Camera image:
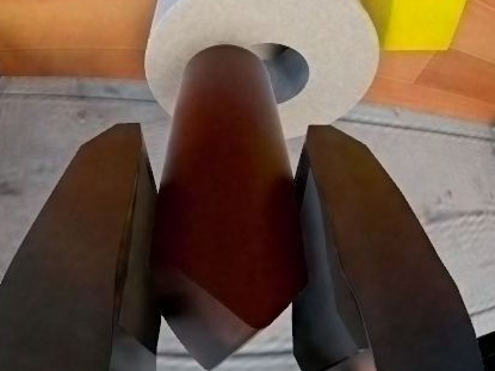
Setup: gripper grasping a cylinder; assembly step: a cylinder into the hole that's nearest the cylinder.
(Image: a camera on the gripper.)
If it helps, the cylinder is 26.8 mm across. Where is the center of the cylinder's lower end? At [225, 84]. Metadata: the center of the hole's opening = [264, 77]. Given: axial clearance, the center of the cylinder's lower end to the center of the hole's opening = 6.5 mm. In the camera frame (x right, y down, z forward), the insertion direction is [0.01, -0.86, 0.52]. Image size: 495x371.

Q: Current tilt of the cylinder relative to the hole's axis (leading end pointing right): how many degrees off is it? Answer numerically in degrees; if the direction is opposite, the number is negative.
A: -1

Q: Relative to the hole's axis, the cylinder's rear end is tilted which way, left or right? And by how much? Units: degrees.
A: 1 degree right
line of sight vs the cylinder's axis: 30 degrees
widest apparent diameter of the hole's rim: 90 px
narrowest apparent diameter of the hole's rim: 63 px
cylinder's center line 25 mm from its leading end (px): [226, 135]

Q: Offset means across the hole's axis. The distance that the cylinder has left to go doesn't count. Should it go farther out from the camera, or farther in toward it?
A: Farther out from the camera, 5.1 mm.

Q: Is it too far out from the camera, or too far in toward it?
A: Too far in toward the camera, 5.1 mm.

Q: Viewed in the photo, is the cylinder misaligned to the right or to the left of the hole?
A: Left

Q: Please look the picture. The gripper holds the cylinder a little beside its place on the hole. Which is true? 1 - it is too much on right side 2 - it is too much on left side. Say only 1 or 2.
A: 2
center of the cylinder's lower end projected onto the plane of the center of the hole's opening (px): [224, 69]
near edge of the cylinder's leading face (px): [219, 43]

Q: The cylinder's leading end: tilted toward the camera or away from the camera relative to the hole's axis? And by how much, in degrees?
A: 17 degrees away

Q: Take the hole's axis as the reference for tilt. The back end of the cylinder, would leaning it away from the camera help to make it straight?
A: Yes
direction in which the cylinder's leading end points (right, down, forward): [0.02, -0.67, 0.74]
